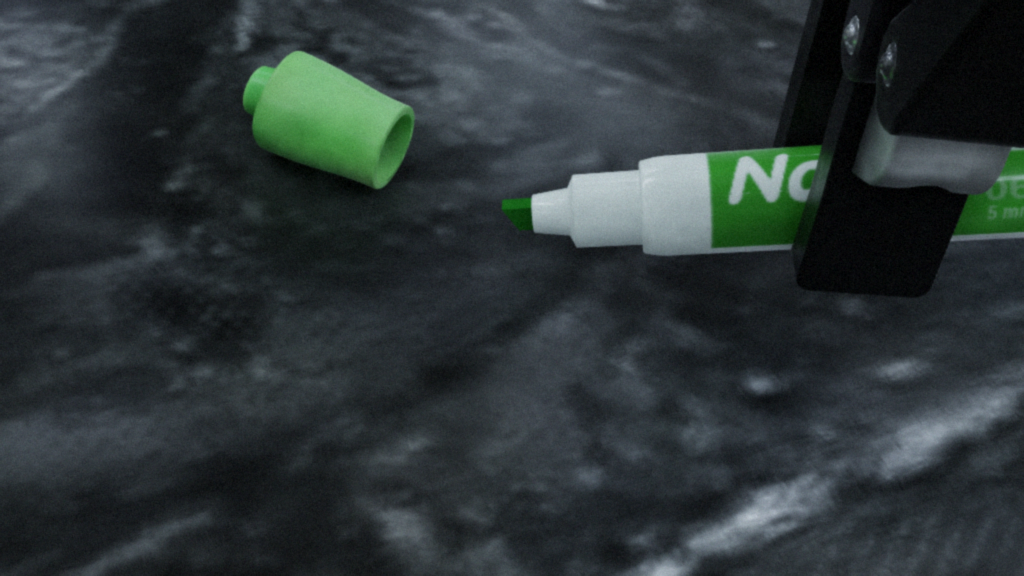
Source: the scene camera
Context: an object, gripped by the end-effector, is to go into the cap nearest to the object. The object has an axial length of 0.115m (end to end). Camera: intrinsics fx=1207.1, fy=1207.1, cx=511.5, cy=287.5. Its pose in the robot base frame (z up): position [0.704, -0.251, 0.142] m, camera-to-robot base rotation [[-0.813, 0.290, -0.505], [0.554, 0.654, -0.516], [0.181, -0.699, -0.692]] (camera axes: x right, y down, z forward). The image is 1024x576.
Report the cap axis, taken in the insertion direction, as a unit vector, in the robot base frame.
[0.53, -0.85, 0.00]
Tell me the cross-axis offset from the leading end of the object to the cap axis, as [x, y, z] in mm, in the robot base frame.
[-4.5, -2.8, -1.3]
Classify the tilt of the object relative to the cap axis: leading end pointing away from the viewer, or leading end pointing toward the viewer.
Toward
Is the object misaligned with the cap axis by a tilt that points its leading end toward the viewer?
Yes
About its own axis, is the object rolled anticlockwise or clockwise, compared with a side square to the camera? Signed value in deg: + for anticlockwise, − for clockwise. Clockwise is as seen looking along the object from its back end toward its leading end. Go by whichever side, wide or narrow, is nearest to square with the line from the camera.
35
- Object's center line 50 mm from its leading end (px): [806, 193]
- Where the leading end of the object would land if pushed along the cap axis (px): [381, 158]
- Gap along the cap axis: 23 mm
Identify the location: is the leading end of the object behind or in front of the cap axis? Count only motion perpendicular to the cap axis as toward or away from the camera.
In front
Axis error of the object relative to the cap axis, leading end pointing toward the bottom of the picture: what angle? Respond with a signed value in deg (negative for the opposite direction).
27
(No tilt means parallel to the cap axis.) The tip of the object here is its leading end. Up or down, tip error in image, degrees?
Down 27°
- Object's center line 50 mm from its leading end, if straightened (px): [782, 331]
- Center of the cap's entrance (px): [394, 148]
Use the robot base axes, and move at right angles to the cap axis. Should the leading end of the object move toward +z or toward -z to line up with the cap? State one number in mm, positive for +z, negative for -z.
-1
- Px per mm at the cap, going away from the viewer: 1.7
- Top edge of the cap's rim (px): [408, 114]
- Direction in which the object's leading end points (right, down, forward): [-0.99, 0.05, 0.10]
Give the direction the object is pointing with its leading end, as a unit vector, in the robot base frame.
[0.77, -0.57, -0.29]
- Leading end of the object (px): [503, 211]
